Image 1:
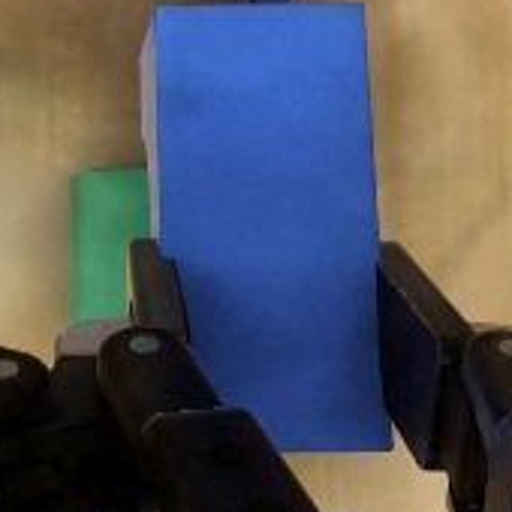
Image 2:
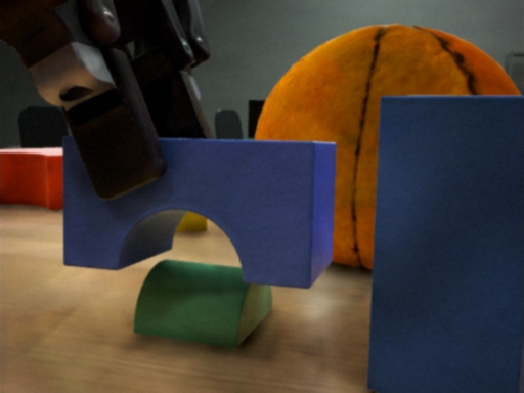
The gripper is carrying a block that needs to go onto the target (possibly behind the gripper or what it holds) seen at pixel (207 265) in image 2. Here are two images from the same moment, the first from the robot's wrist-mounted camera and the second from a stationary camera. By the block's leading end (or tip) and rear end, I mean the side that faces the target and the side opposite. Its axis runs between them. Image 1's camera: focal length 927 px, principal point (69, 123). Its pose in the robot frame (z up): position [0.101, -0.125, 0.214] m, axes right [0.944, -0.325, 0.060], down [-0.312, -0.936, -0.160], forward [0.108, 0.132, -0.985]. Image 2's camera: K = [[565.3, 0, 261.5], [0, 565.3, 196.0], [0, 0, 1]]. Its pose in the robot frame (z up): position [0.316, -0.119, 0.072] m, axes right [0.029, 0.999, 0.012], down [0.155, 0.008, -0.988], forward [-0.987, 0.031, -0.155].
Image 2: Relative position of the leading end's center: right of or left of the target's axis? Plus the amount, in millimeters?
Left, 1.5 mm

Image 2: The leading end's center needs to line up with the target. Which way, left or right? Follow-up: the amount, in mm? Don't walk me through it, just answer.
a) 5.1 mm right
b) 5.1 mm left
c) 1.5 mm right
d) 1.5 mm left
c

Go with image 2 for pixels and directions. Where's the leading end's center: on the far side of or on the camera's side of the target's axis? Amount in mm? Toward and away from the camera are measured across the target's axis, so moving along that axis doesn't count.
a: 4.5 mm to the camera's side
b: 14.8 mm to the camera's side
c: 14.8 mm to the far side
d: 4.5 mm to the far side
b

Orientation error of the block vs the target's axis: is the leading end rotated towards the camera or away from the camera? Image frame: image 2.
Towards

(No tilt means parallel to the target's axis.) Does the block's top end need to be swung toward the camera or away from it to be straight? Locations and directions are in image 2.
The top end needs to be swung toward the camera.

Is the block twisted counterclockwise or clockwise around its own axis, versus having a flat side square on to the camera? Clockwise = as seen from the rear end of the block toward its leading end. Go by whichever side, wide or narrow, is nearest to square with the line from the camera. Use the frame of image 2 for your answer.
Clockwise

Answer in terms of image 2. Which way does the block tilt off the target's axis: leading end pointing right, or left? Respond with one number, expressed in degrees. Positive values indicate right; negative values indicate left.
-1
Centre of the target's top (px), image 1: (160, 250)
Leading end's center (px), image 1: (232, 229)
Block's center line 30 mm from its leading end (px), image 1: (261, 222)
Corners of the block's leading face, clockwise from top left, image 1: (139, 54), (310, 51), (330, 414), (149, 417)
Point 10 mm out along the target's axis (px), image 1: (168, 249)
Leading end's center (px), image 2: (202, 264)
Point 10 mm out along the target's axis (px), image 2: (207, 236)
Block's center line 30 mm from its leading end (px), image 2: (204, 167)
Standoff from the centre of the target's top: 4.6 mm
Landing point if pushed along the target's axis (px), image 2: (203, 278)
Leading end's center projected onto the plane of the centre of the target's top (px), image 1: (227, 230)
